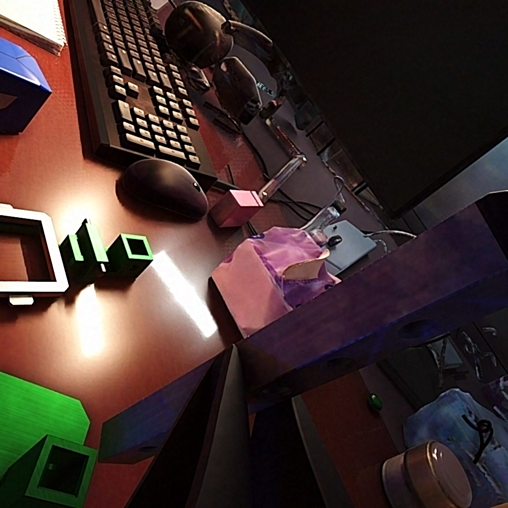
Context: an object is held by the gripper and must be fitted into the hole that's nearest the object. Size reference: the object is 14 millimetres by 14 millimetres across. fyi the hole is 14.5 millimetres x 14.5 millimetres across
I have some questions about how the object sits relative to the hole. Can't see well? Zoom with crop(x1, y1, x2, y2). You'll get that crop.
crop(20, 278, 250, 508)
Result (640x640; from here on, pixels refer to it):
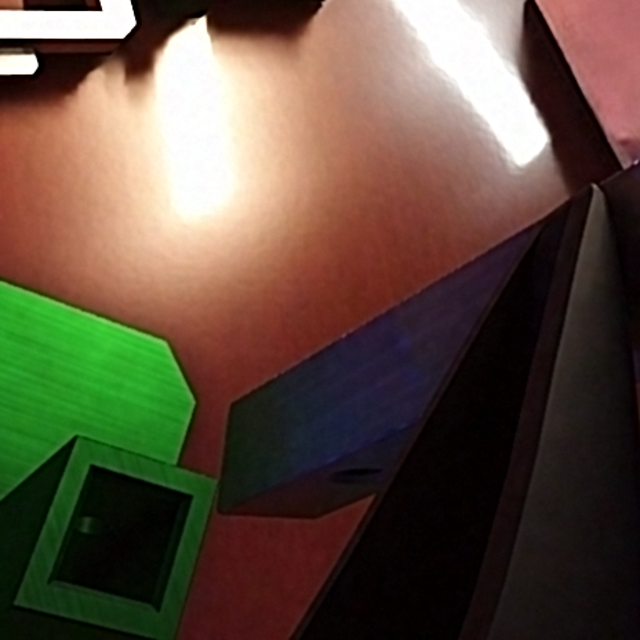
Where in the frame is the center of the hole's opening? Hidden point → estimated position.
(124, 537)
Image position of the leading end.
(263, 465)
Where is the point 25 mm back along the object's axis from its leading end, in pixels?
(355, 419)
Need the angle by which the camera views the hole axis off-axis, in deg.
26°
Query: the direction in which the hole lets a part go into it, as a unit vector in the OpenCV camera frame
[-0.66, 0.57, 0.49]
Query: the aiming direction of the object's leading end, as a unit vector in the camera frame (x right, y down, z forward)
[-0.65, 0.50, 0.57]
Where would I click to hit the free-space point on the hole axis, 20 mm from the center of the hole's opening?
(186, 492)
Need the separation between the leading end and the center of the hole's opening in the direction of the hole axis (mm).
33 mm
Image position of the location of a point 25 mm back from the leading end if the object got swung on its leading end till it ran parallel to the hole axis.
(361, 397)
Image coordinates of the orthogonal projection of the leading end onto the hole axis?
(230, 460)
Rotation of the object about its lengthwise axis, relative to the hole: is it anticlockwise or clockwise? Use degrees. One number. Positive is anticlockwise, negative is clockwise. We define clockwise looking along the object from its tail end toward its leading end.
+12
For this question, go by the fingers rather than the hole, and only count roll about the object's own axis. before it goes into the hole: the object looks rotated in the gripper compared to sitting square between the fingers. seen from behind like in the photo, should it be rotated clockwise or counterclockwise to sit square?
clockwise
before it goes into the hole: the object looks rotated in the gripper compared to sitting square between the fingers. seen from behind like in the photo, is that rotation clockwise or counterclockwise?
counterclockwise
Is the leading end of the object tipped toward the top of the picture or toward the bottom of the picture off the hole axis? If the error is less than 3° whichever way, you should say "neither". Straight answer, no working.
up
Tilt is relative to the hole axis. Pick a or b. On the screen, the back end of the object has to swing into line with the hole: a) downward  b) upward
b
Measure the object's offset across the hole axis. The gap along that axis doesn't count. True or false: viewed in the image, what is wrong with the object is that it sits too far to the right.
True
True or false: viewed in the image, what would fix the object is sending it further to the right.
False
